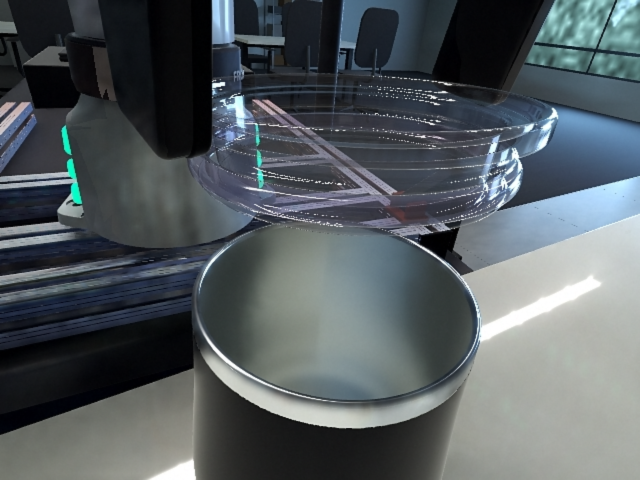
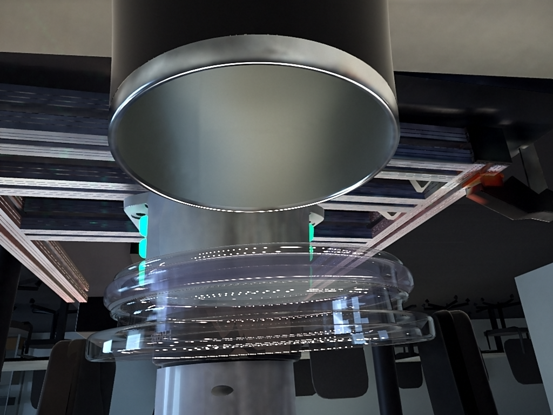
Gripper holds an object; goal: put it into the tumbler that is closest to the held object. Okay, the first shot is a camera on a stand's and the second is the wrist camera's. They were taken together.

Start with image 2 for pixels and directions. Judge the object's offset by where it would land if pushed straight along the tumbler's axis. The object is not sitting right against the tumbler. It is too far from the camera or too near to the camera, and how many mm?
Too far from the camera, by 1 mm.

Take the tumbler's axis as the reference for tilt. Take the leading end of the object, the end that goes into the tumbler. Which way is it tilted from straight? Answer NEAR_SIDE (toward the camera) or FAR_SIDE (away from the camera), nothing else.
NEAR_SIDE

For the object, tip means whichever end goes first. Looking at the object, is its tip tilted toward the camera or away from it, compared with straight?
toward

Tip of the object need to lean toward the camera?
No
